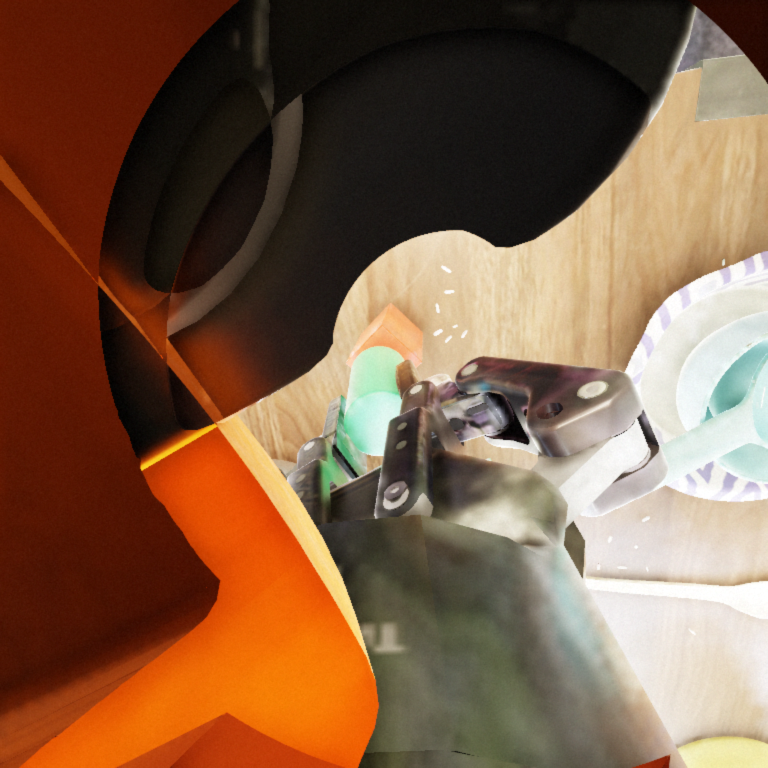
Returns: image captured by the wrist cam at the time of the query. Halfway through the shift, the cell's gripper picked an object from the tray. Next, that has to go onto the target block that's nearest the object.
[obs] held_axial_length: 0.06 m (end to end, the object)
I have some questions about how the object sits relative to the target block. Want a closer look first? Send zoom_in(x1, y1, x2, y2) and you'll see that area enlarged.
zoom_in(320, 280, 490, 450)
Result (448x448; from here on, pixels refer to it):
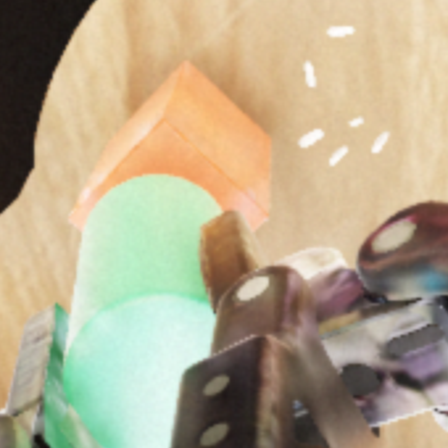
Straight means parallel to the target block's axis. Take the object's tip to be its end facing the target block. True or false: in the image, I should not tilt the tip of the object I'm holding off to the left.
True
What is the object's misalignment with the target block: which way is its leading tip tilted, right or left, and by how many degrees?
Left, 7 degrees
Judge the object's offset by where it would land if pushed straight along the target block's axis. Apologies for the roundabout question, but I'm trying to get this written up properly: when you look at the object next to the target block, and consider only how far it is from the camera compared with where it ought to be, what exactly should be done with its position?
Move it closer to the camera
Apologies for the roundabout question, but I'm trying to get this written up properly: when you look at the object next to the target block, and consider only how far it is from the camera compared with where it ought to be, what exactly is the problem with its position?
It's too far from the camera
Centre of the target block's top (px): (167, 218)
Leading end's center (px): (156, 243)
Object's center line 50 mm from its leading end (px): (162, 357)
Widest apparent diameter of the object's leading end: 148 px
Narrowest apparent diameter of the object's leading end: 136 px
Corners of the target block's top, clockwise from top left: (162, 116), (271, 216), (171, 313), (65, 219)
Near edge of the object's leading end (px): (175, 174)
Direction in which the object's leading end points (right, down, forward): [-0.03, -0.38, 0.92]
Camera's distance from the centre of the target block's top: 22.9 cm
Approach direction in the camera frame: [0.09, -0.36, 0.93]
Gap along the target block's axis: 4 mm
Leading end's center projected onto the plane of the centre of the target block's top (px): (158, 236)
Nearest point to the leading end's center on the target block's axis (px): (165, 224)
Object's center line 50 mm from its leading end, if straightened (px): (124, 350)
